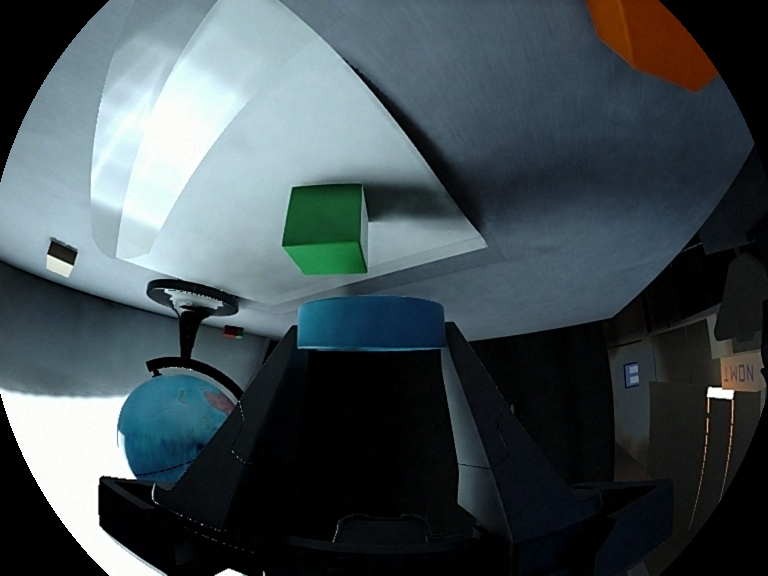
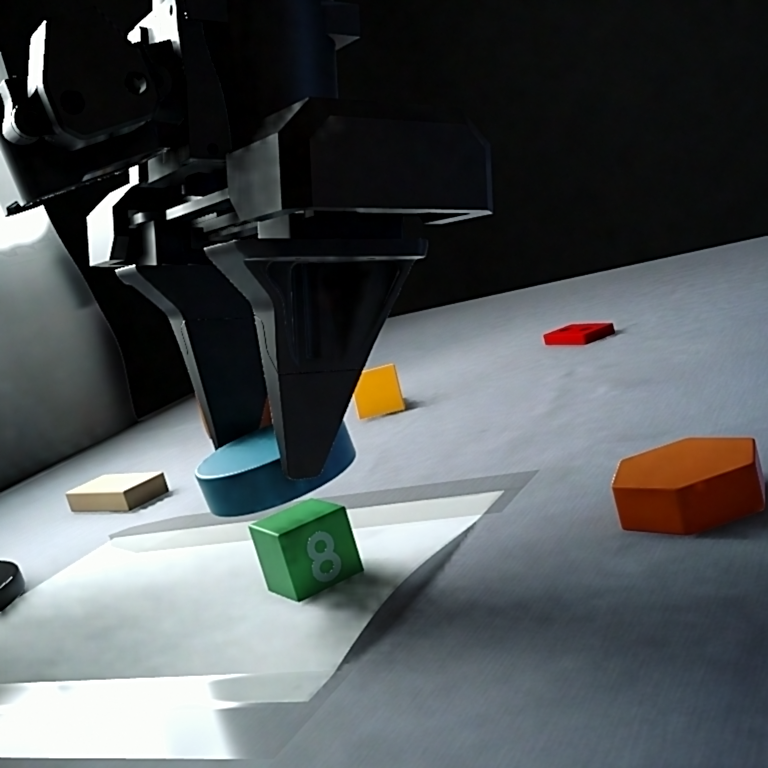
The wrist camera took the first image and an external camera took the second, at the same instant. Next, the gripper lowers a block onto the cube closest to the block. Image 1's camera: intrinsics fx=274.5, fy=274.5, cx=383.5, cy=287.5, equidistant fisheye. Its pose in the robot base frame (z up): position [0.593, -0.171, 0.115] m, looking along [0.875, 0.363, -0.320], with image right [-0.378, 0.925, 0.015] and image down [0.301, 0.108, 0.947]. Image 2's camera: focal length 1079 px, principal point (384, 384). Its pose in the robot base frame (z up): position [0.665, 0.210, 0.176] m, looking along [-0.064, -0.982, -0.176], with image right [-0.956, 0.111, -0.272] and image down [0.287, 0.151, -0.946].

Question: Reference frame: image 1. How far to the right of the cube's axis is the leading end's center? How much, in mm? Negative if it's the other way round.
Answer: 16
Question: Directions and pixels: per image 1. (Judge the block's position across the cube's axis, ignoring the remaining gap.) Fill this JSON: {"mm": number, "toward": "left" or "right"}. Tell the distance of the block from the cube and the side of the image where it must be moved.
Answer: {"mm": 16, "toward": "left"}
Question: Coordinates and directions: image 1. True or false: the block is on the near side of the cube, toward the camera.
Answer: False
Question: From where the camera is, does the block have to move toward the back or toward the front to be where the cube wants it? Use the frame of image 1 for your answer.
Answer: front
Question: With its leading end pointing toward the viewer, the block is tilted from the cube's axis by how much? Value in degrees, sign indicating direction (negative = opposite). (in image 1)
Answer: 5
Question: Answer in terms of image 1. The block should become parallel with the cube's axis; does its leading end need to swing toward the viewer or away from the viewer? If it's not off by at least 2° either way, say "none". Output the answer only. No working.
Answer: Away
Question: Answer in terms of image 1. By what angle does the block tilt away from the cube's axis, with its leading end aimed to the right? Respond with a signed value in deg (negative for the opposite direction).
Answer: -1
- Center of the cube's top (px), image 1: (327, 261)
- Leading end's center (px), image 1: (371, 310)
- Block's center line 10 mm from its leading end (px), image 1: (371, 338)
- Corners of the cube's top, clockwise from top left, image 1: (279, 247), (360, 242), (368, 274), (303, 276)
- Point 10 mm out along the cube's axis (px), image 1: (326, 288)
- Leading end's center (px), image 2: (283, 481)
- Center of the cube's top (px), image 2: (295, 515)
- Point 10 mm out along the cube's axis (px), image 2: (287, 488)
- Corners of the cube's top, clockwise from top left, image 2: (245, 525), (312, 496), (346, 505), (277, 536)
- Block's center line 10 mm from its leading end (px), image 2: (272, 454)
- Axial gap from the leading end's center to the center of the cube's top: 17 mm
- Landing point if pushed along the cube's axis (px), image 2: (298, 528)
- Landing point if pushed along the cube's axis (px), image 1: (371, 267)
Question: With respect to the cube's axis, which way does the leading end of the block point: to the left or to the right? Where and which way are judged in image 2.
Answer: Right
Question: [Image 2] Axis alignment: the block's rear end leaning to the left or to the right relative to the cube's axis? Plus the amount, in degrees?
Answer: Left, 4°
